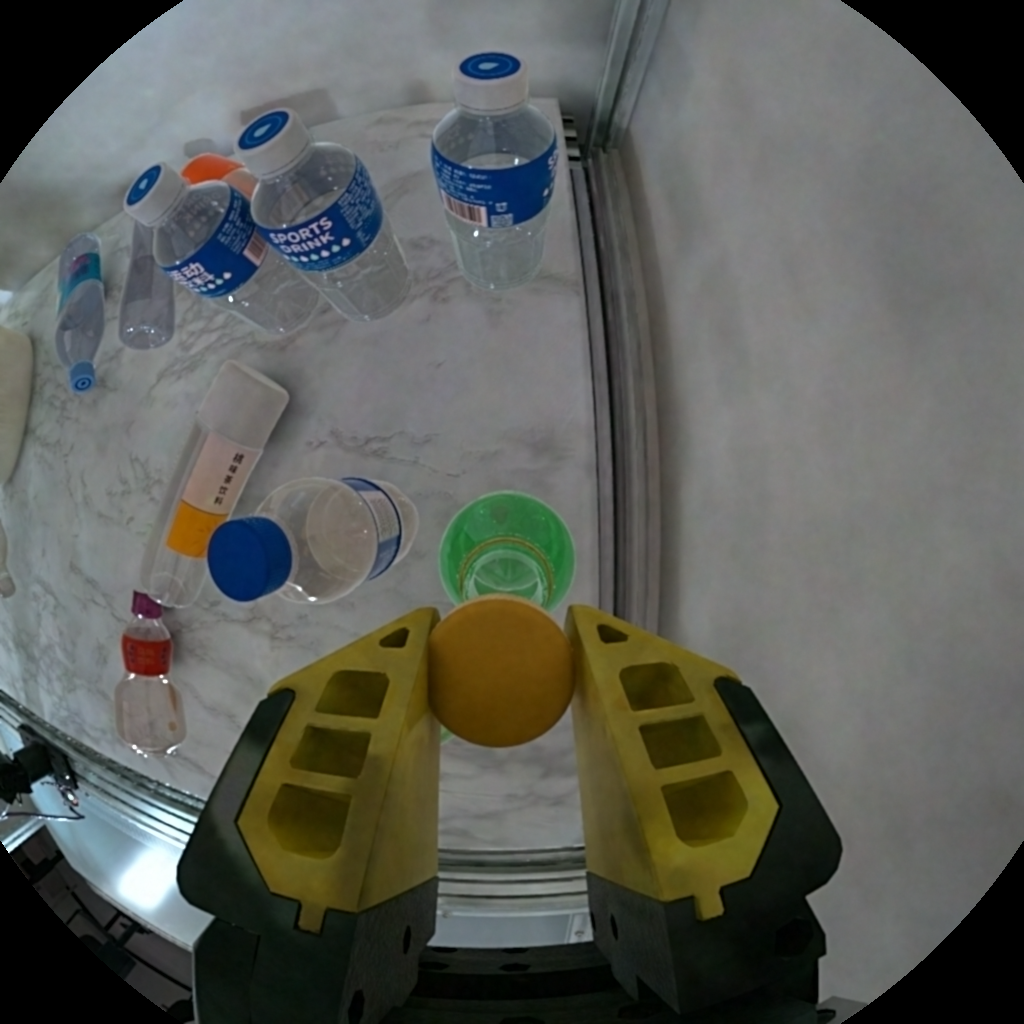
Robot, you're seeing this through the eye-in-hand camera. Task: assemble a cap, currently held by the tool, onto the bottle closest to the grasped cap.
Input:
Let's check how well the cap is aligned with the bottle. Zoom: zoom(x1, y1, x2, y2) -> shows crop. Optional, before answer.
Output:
zoom(370, 490, 660, 780)
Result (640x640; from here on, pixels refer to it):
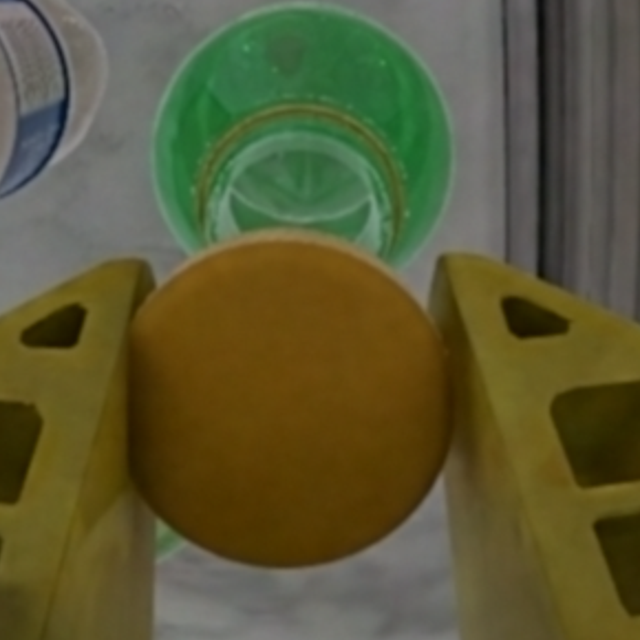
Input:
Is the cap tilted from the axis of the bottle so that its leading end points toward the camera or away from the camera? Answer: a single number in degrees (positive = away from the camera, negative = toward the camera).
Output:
11.1
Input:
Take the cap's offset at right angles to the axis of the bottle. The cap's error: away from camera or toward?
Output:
Away from the camera.
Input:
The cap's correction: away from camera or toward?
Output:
Toward the camera.
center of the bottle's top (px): (298, 229)
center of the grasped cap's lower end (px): (284, 382)
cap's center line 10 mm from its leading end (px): (282, 407)
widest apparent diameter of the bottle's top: 188 px
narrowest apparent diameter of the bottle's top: 178 px
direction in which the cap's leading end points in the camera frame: [-0.01, 0.14, 0.99]
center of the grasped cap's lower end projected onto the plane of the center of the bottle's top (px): (292, 271)
